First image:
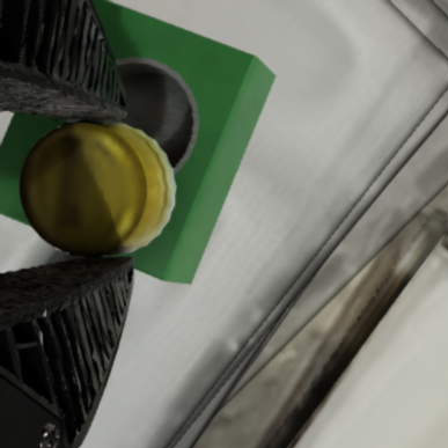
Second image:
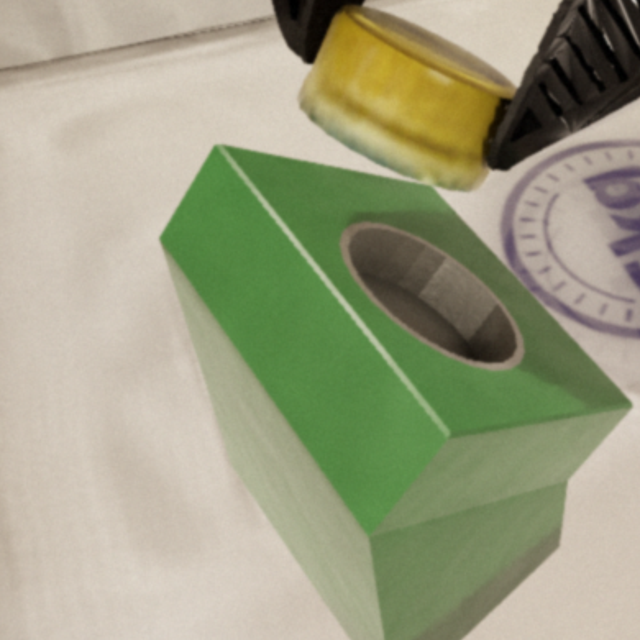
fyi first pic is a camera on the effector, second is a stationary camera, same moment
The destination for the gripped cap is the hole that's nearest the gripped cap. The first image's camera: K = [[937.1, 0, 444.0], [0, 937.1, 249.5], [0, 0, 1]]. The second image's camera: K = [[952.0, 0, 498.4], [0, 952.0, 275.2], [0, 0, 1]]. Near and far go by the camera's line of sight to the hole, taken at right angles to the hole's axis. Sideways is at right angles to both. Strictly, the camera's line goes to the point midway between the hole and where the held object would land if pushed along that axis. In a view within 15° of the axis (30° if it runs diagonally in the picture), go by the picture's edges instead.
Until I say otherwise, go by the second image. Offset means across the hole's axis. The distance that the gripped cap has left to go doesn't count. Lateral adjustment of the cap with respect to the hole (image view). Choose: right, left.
Right

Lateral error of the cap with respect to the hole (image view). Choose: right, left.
Left

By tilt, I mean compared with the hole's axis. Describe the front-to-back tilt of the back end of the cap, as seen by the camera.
Leaning away from the camera

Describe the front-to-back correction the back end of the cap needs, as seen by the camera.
Leaning toward the camera

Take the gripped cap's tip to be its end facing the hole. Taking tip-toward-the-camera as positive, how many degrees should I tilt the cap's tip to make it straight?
-1.6 degrees

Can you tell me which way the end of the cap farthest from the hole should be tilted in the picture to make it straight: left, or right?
Right

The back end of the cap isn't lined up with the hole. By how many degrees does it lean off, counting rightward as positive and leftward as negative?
-8.4°

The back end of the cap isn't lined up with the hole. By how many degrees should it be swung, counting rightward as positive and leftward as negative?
+8.4°

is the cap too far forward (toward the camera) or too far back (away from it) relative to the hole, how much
too far back, 1.4 mm
